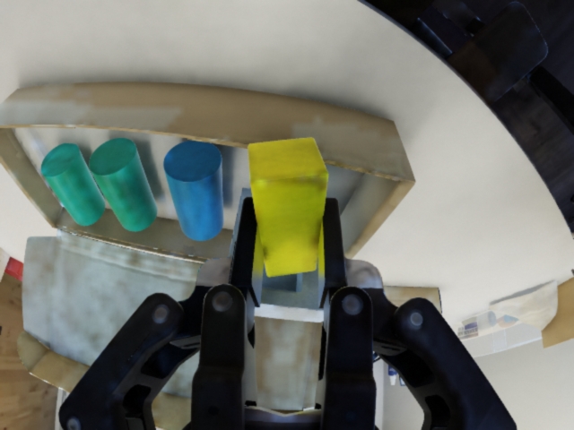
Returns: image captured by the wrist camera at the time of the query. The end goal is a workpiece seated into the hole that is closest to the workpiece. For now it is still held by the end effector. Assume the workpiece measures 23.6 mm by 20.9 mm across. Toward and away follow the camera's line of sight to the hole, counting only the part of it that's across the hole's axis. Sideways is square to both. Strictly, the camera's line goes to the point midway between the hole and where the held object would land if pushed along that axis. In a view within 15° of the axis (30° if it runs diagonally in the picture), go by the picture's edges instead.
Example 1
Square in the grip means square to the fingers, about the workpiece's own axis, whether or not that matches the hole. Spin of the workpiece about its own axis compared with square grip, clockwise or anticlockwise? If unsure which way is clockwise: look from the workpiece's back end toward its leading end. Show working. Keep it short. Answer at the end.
Across its leading end, its midline runs from (264, 259) to (312, 252)
Square in the fingers, that would run from (264, 255) to (312, 256)
So it's rolled about 11° anticlockwise
Answer: anticlockwise
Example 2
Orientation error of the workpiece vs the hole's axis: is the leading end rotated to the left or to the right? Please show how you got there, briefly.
Leading end at (288, 256)
50 mm back along its center line: (286, 180)
If it were straight, that would be at (316, 194)
The difference has a component of 33.5 px to the left
At about 2.96 px/mm, that's 33.5 / 2.96 = 11.3 mm
Its back end leans asin(11.3 / 50) = 13° that way, so its leading end points to the right
Answer: right
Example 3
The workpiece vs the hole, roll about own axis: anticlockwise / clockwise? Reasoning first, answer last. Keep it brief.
Across its leading end, its midline runs from (264, 259) to (312, 252)
Matched to the hole, that would run from (264, 255) to (312, 257)
So it's rolled about 12° anticlockwise
Answer: anticlockwise
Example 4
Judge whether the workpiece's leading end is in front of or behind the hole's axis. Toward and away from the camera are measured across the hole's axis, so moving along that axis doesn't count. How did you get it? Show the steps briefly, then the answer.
Leading end at (288, 256), hole at (277, 266)
Gap along the axis ≈ 13.9 mm
Pushed straight in, it lands at (283, 266)
Its miss has a component of 2.7 px away from the viewer
Scale that way ≈ 1.7 px/mm
Offset = 2.7 / 1.7 = 1.6 mm
Answer: behind
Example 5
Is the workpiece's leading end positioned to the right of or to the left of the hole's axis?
right
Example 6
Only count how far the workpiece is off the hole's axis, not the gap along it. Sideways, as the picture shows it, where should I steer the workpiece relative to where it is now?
Further left
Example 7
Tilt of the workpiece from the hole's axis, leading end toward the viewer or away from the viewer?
toward
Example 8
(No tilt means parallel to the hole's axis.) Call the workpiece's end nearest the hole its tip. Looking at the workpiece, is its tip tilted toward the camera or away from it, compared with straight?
toward
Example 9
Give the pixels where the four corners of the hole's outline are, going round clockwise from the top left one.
(254, 242), (303, 249), (301, 292), (247, 285)
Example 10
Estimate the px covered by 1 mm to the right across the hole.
1.9
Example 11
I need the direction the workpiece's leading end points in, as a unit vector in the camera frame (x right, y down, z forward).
[0.02, 0.64, 0.76]
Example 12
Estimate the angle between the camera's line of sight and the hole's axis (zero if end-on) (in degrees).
24 degrees
